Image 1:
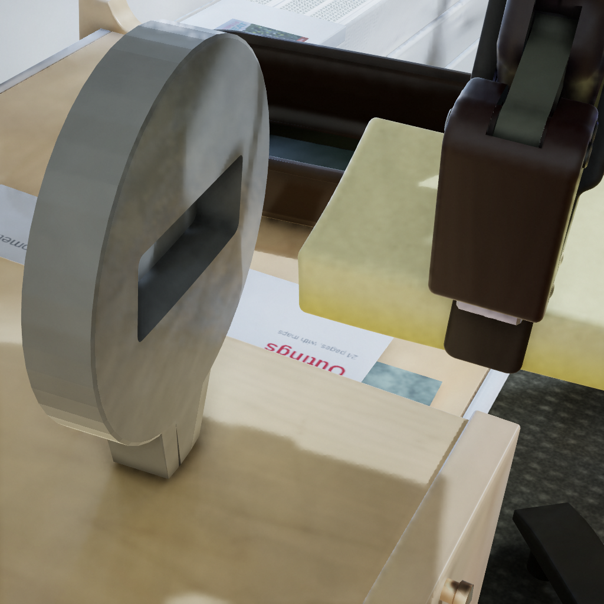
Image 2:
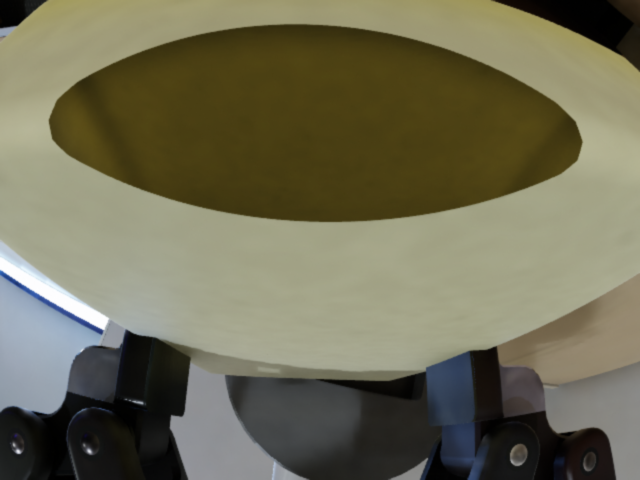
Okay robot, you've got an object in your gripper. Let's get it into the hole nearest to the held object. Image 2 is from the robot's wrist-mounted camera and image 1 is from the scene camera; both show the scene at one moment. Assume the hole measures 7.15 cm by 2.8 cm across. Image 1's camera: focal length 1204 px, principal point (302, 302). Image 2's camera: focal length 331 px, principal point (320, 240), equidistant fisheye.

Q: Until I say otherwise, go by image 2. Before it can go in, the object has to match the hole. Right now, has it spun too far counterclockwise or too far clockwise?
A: counterclockwise
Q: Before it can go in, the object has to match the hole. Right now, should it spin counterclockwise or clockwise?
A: clockwise
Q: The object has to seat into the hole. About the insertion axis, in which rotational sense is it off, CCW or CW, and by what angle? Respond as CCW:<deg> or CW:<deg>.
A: CCW:13
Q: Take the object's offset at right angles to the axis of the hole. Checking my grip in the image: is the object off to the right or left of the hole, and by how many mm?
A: Left, 25.9 mm
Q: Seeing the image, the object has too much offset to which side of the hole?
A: The left
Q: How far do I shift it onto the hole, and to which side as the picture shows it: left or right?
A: 25.9 mm to the right
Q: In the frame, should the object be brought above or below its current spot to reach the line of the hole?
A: Above
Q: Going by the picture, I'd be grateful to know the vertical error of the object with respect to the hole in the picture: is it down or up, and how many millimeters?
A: Down, 2.0 mm
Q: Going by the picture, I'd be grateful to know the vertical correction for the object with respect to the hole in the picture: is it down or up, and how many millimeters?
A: Up, 2.0 mm
